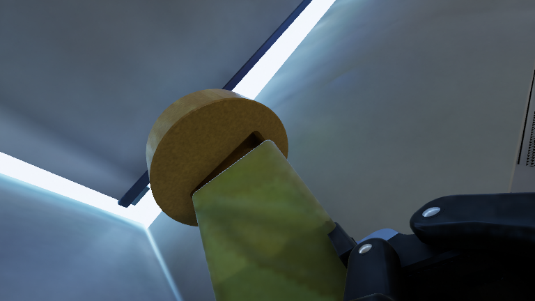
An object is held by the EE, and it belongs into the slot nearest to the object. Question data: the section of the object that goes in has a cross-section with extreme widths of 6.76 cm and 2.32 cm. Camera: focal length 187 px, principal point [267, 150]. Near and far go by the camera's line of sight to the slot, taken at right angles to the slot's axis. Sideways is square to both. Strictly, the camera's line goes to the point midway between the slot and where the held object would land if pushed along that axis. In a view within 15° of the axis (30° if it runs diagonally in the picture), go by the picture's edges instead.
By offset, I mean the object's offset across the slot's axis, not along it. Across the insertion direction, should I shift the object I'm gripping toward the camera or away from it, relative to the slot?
I should shift it away from the camera.
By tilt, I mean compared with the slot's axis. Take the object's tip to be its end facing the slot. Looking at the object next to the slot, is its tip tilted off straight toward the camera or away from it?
Its tip is tilted off toward the camera.
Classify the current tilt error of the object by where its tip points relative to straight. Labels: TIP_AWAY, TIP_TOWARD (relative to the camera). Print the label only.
TIP_TOWARD
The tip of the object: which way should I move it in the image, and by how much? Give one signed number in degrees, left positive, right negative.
11°
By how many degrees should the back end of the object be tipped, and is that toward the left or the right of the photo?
11°, toward the right.
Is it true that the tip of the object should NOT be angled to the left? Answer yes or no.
no
